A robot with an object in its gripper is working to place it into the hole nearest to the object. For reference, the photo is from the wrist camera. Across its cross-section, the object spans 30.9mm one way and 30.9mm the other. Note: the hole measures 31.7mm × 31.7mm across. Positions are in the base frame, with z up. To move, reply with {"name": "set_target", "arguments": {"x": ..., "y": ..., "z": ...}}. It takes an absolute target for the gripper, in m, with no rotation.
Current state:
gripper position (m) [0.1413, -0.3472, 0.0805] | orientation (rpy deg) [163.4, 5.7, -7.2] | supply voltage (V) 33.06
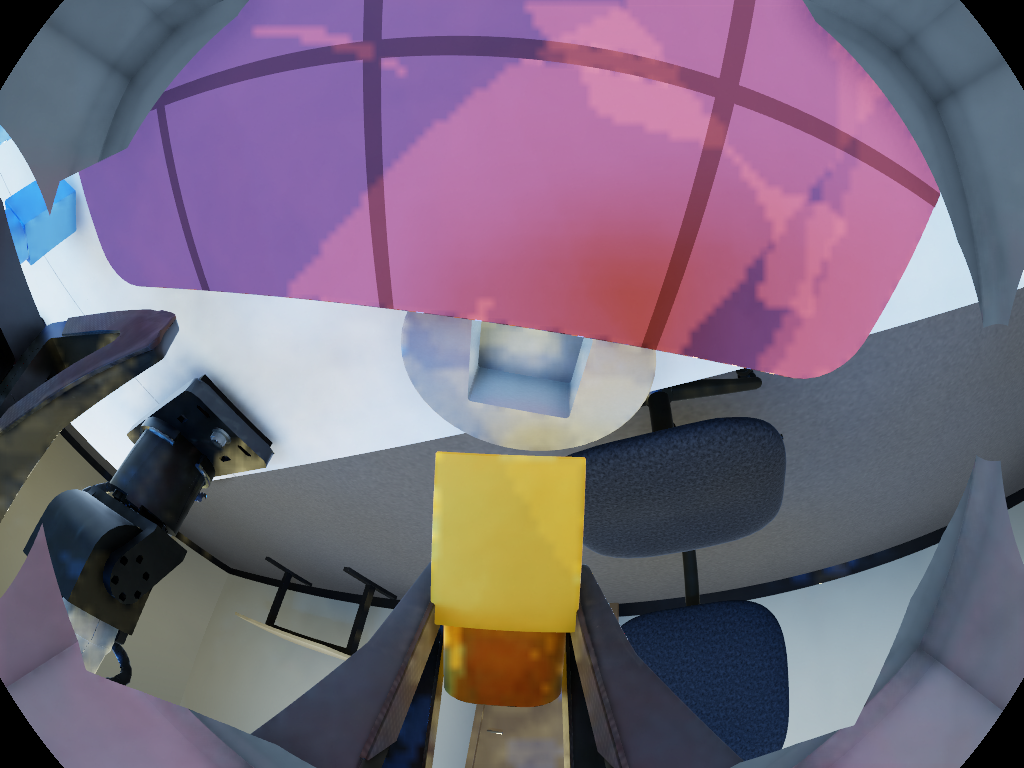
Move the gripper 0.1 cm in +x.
{"name": "set_target", "arguments": {"x": 0.1423, "y": -0.3472, "z": 0.0805}}
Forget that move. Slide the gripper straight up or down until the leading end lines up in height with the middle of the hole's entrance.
{"name": "set_target", "arguments": {"x": 0.1413, "y": -0.3472, "z": 0.0529}}
